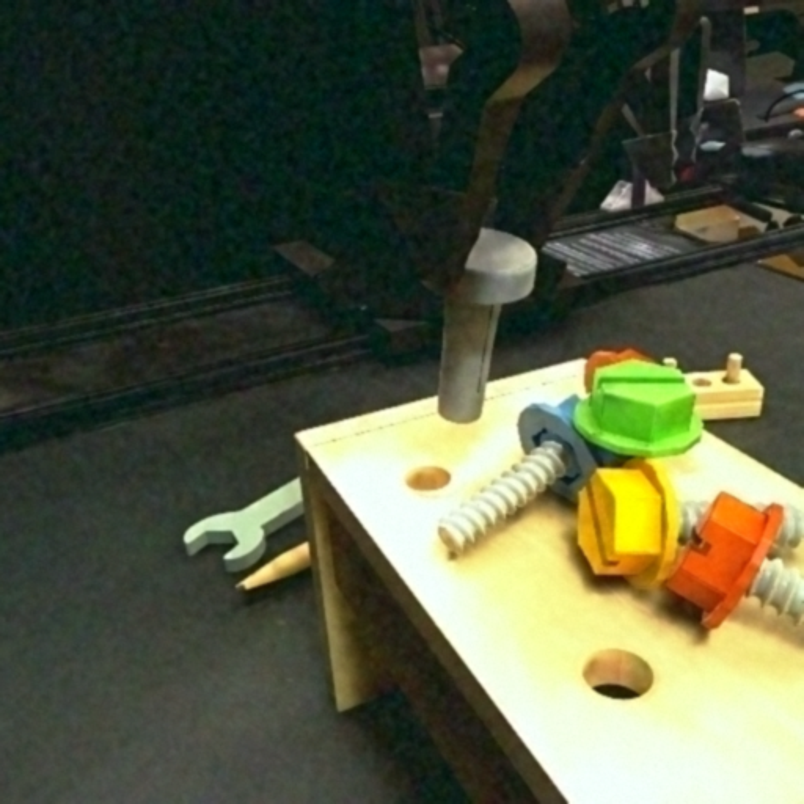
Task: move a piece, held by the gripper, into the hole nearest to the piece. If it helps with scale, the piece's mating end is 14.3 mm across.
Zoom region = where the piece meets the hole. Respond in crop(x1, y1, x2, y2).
crop(340, 190, 660, 510)
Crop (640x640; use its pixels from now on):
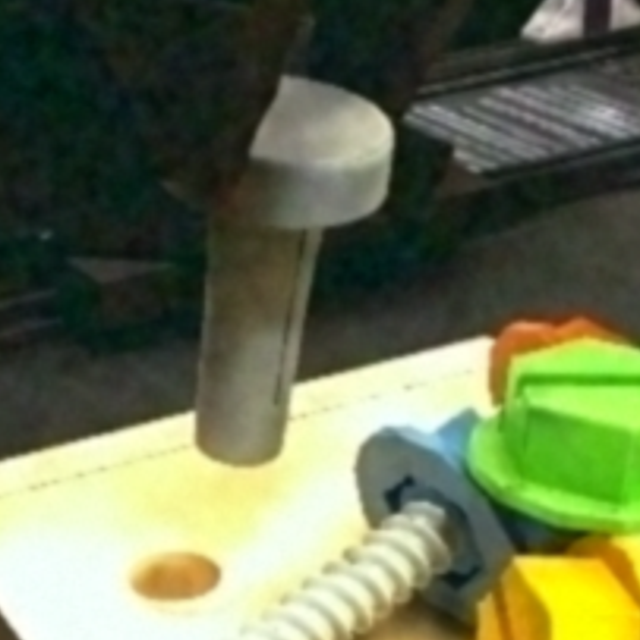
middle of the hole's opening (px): (174, 575)
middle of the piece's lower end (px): (238, 443)
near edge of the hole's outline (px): (174, 601)
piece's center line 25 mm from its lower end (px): (255, 303)
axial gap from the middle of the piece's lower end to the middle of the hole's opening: 23.0 mm
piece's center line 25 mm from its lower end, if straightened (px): (233, 295)
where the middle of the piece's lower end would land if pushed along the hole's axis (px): (242, 568)

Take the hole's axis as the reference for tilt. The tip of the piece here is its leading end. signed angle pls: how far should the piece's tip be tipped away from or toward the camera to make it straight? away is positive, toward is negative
-6°

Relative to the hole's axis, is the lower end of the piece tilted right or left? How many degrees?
7 degrees left

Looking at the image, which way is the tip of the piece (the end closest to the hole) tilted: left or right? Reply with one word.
left

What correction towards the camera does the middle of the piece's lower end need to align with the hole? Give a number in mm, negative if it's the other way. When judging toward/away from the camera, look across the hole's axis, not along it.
1.5

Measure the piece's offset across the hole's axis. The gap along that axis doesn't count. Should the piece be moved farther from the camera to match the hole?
No
